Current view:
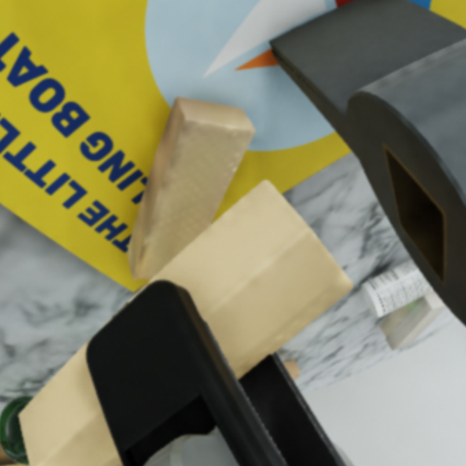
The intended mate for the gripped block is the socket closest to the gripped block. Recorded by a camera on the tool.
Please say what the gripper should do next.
Tilt the gripped block's tail end 9° up in the image, pivoting on its leading end. Move the gripped block 7.6 mm down in the image and 5.7 mm away from the camera. Then slide it straight in.

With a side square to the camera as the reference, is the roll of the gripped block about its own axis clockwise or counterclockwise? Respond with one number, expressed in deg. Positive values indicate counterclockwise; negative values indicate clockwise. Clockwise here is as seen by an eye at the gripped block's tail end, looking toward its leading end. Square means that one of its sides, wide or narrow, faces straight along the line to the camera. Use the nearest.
35

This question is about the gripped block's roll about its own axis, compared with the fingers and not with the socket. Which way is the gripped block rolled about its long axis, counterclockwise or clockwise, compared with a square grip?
counterclockwise

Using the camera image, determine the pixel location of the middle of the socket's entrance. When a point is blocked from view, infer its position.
(417, 220)

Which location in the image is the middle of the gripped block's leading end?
(314, 235)

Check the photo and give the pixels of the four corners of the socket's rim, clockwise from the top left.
(384, 146), (443, 214), (443, 283), (401, 225)

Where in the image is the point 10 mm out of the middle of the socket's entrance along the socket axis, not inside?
(375, 245)

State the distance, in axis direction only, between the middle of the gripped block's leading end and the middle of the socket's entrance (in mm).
19.6 mm
